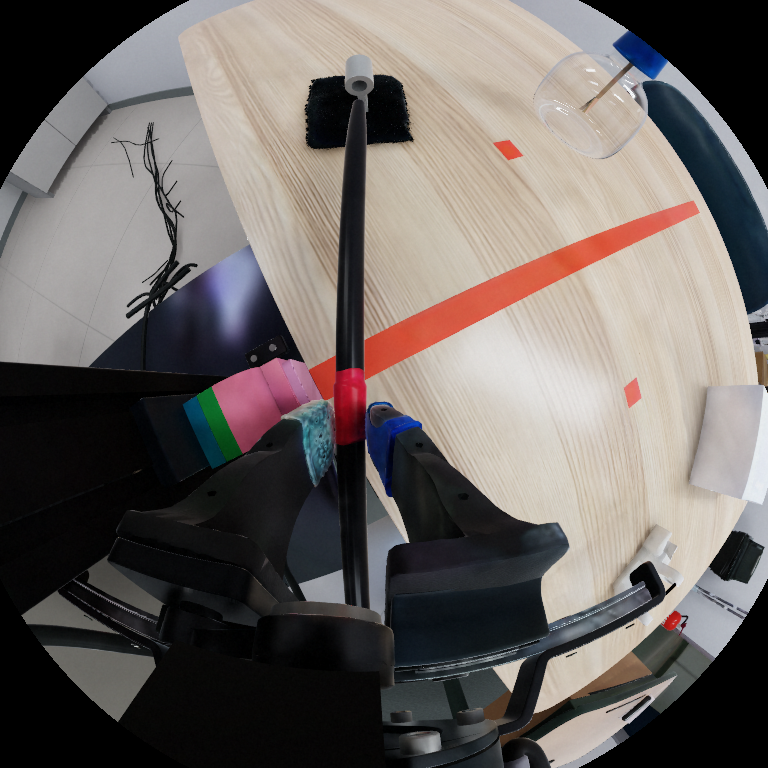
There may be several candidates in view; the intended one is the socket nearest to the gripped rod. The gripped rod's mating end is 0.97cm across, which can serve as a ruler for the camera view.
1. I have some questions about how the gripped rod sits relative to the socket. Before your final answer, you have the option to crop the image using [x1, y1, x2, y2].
[300, 70, 400, 170]
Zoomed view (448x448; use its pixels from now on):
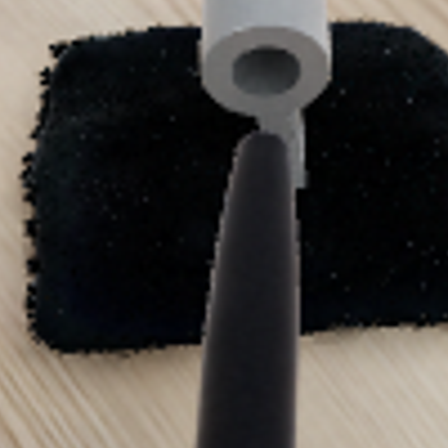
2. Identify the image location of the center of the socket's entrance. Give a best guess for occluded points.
[266, 71]
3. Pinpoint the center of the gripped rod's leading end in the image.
[264, 143]
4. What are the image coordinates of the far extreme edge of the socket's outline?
[266, 96]
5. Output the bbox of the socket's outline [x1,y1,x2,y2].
[230, 46, 301, 96]
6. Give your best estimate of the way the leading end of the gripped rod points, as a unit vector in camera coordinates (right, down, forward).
[-0.01, -1.00, 0.04]
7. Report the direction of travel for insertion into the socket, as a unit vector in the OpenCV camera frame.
[-0.06, -1.00, -0.02]
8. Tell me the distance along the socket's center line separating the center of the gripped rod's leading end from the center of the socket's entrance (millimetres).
21 mm
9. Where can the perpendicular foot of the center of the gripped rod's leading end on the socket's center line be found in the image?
[268, 142]
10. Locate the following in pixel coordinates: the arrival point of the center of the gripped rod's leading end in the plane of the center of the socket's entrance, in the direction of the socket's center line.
[262, 72]
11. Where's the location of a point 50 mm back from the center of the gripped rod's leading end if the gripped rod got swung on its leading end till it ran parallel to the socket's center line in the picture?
[271, 362]
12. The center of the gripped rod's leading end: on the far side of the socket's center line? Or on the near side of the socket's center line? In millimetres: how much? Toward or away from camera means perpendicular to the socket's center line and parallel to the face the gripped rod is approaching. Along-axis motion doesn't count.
0 mm
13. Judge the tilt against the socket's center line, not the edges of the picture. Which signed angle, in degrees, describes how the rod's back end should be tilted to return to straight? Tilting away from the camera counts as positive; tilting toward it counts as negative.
+3.4°
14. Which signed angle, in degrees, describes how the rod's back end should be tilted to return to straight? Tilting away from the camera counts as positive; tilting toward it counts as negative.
+3.4°
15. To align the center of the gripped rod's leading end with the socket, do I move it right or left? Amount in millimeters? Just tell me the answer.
Right, 1 mm
